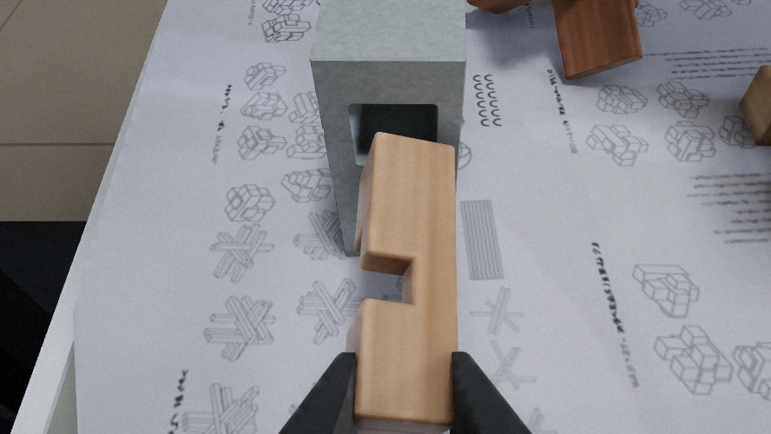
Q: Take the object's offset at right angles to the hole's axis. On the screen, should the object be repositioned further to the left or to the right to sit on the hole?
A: It should be repositioned further to the left.
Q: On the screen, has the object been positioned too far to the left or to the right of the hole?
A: It has been positioned too far to the right.
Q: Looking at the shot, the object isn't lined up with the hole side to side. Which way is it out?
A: Right
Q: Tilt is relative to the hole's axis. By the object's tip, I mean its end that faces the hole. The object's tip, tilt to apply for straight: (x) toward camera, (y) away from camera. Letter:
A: y
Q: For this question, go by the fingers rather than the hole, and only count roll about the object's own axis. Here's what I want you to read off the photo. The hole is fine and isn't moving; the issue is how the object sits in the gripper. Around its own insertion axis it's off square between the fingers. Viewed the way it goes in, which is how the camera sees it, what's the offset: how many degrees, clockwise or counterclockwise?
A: 14 degrees clockwise
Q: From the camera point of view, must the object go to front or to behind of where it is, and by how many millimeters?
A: To front, 3.9 mm
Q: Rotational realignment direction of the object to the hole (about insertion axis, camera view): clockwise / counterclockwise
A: counterclockwise
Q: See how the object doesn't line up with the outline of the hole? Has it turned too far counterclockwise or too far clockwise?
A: clockwise
